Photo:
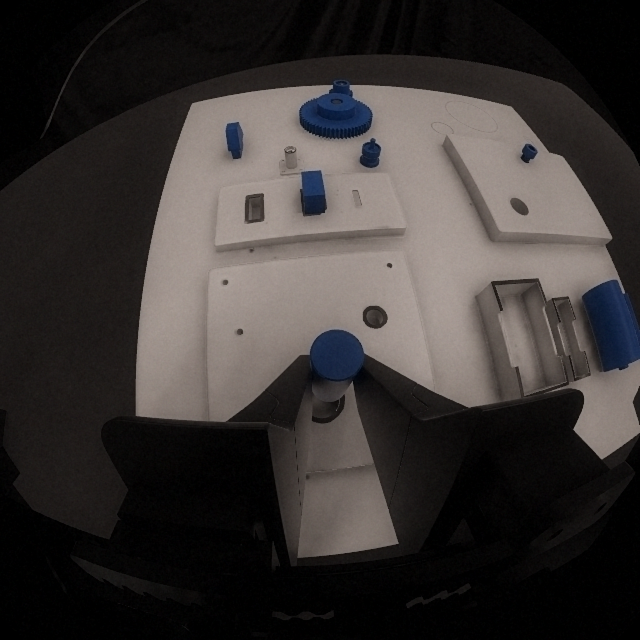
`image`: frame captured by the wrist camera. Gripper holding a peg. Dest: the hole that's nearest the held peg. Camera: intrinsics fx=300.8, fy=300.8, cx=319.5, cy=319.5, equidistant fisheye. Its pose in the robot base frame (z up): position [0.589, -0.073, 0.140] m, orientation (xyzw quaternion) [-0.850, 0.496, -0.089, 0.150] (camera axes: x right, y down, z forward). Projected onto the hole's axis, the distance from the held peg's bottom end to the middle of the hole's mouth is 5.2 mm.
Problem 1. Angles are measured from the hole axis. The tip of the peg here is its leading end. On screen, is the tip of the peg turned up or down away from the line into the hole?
down
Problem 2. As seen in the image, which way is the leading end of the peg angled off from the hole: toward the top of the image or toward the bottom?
bottom
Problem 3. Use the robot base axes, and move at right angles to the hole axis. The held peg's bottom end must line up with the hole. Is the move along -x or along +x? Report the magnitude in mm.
-x, 7.3 mm
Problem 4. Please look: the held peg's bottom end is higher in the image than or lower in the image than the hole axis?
higher
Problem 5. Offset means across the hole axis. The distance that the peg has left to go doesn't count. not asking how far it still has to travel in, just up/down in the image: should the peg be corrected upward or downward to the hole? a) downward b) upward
a
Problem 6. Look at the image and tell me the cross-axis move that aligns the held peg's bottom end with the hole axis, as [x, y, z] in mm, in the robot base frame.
[-7.3, -0.4, 0.0]
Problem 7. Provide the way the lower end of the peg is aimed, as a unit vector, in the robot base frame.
[-0.05, -0.01, -1.00]
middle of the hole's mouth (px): (321, 399)
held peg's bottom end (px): (328, 384)
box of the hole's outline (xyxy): [303, 381, 339, 417]
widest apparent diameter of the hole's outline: 37 px
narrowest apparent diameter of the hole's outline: 36 px
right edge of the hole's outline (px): (340, 399)
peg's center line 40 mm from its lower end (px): (334, 362)
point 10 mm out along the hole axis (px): (321, 397)
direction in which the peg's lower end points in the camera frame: [-0.02, 0.38, 0.92]
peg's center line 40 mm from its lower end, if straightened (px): (332, 367)
